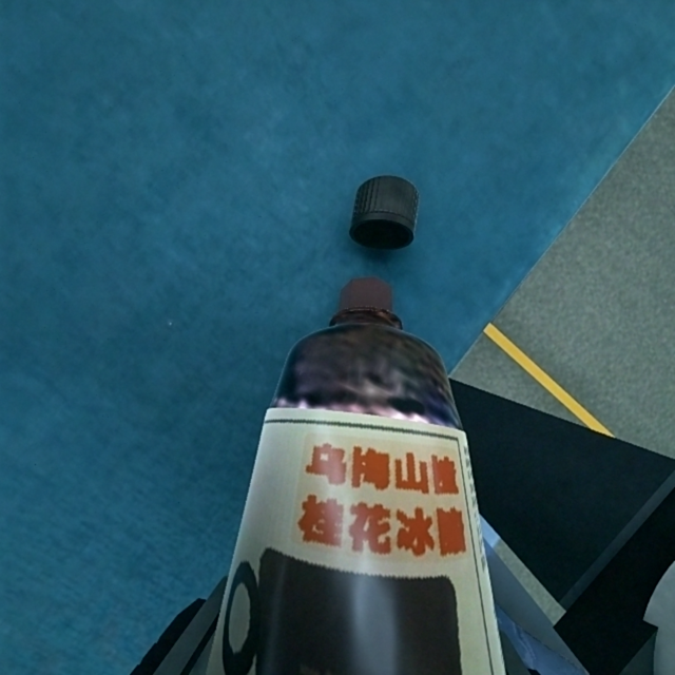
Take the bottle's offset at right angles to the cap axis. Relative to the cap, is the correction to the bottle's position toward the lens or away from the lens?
Away from the lens

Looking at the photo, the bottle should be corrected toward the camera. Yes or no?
No

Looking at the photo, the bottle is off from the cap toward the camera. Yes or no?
Yes

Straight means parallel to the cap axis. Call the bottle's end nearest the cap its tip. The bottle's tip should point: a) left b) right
b

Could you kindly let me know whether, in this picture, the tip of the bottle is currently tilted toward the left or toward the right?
The tip is tilted toward the left.

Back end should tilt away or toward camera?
away

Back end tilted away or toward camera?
toward

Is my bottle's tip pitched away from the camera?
Yes.

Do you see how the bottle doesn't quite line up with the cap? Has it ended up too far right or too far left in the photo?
It's ended up too far left.
